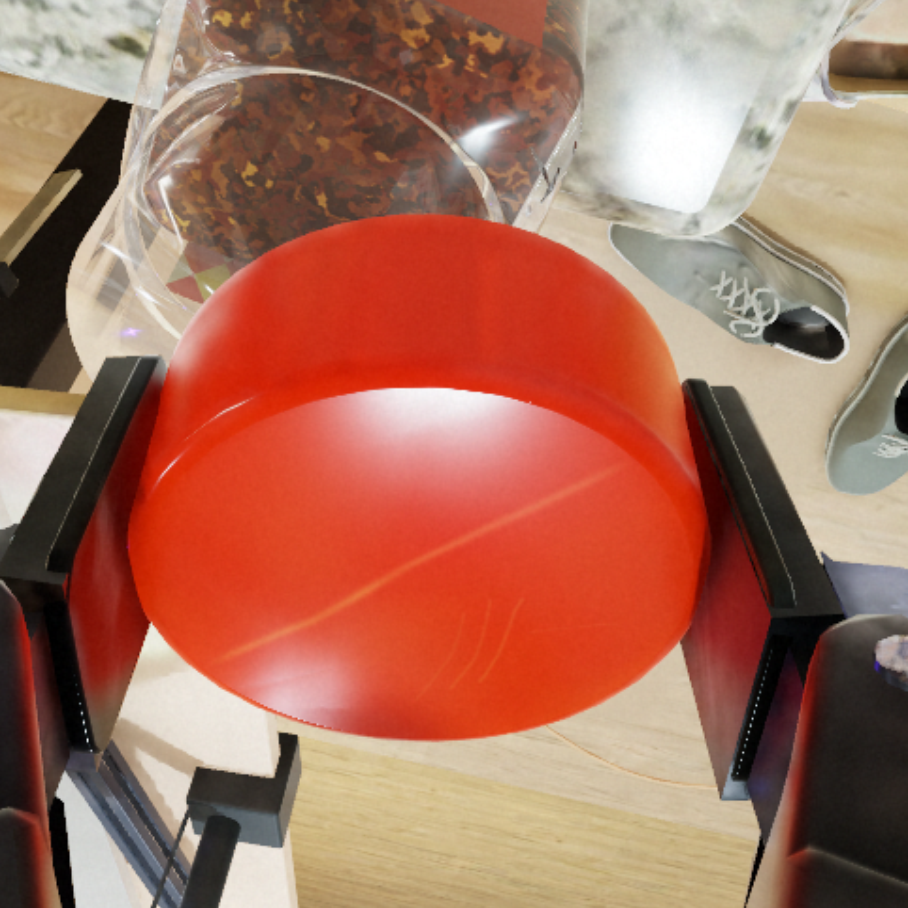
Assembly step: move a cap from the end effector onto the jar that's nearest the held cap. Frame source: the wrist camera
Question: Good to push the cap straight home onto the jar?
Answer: No. Swing the cap's back end 7° to the left and 2° away from the viewer, pivoting on its leading end. Shift the cap 18.8 mm to the left and 5.2 mm away from the viewer. Then slide it straight on.
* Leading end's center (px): [421, 431]
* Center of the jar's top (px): [271, 355]
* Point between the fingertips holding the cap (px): [423, 427]
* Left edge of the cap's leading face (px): [163, 382]
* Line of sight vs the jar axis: 43°
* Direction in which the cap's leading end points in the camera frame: [0.02, -0.66, 0.76]
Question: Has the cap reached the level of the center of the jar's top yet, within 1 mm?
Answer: No
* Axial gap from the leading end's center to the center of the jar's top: 11.1 mm
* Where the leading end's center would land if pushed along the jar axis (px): [433, 365]
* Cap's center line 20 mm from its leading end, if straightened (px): [394, 576]
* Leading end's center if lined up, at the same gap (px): [248, 418]
